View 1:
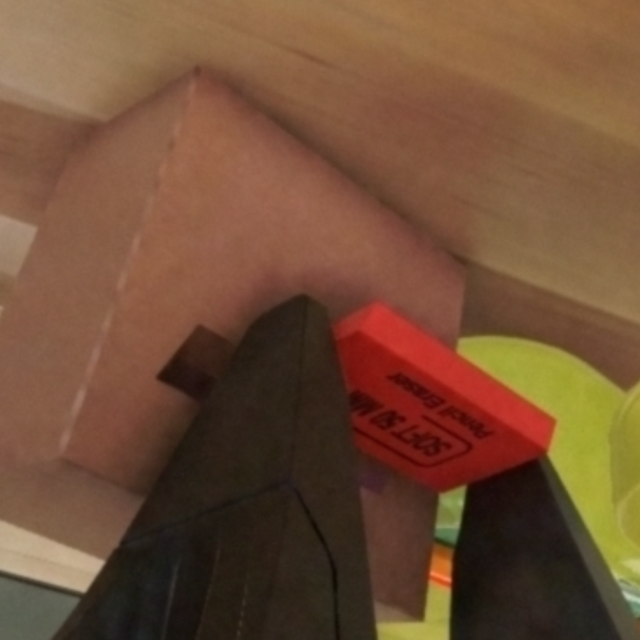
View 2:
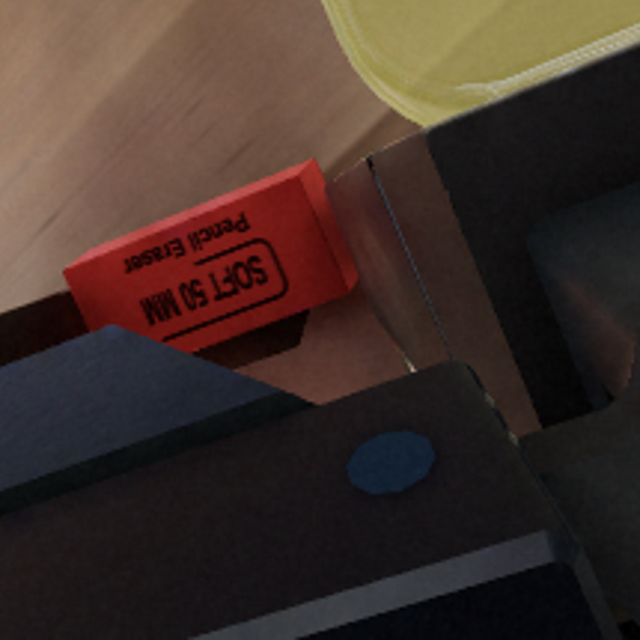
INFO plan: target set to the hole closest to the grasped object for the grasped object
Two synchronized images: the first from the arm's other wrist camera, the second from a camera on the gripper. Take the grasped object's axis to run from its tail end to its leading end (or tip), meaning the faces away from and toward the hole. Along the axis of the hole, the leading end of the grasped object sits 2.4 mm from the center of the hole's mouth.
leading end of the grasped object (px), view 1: (361, 428)
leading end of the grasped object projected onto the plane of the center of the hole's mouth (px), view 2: (244, 338)

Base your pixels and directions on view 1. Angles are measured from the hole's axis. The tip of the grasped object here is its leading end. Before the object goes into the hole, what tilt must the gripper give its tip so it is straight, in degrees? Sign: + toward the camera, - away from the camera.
-6°

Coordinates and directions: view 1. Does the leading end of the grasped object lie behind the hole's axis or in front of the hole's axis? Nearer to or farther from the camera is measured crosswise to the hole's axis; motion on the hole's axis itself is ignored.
behind
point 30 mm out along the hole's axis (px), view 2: (101, 214)
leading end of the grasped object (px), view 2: (238, 326)

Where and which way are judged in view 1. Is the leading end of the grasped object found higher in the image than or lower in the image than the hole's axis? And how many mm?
lower, 4 mm
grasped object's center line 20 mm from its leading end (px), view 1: (467, 380)
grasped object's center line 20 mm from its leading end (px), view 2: (188, 214)
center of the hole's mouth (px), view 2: (181, 368)

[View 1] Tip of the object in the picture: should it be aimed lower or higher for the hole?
higher
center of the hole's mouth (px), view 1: (294, 414)
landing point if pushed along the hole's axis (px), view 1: (350, 430)

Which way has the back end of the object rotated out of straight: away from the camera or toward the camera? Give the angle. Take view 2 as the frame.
Away from the camera, 11°

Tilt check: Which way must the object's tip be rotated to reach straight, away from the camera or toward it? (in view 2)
The tip must be rotated 11° away from the camera.
